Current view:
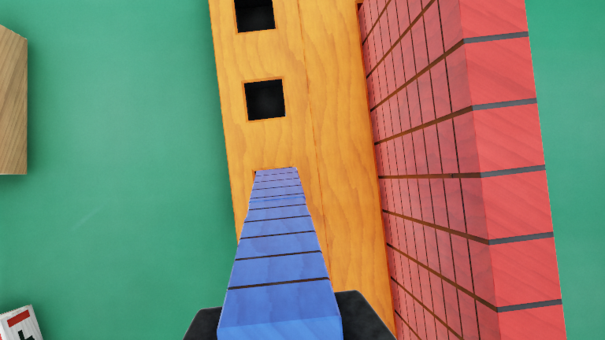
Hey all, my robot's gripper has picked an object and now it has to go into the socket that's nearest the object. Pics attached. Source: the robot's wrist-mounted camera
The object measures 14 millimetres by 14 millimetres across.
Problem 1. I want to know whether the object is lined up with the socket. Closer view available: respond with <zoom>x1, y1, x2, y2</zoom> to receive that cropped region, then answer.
<zoom>210, 150, 310, 250</zoom>
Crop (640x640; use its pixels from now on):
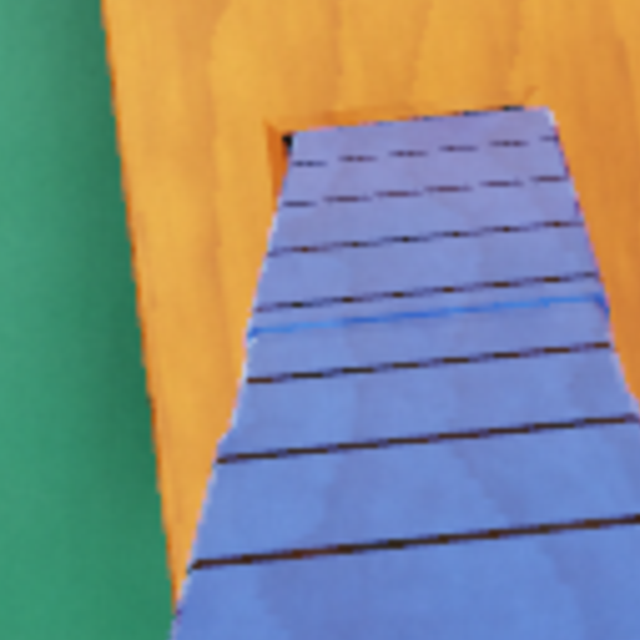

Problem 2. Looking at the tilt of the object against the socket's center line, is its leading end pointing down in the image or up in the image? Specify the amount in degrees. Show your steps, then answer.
Leading end at (435, 245)
50 mm back along its center line: (441, 434)
If it were straight, that would be at (433, 264)
The difference has a component of 170.2 px down in the image
At about 24.3 px/mm, that's 170.2 / 24.3 = 7.0 mm
Its back end leans asin(7.0 / 50) = 8° that way, so its leading end points up in the image
So: up, 8 degrees

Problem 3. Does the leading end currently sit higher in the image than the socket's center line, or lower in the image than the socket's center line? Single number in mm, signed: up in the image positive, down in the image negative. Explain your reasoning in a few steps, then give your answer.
Leading end at (435, 245), socket at (418, 240)
Gap along the axis ≈ 33.0 mm
Pushed straight in, it lands at (436, 237)
Its miss has a component of 3.4 px up in the image
Scale that way ≈ 15.86 px/mm
Offset = 3.4 / 15.86 = 0.2 mm
So: 0.2

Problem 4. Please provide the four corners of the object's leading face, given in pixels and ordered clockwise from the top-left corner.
(293, 130), (551, 105), (575, 358), (319, 384)

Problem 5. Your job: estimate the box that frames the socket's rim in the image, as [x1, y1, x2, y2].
[273, 95, 563, 385]

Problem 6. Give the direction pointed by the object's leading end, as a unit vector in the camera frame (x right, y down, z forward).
[-0.05, -0.12, 0.99]

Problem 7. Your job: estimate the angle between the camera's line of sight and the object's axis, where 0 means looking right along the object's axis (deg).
9 degrees

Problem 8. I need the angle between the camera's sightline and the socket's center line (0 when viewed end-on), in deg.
1 degree
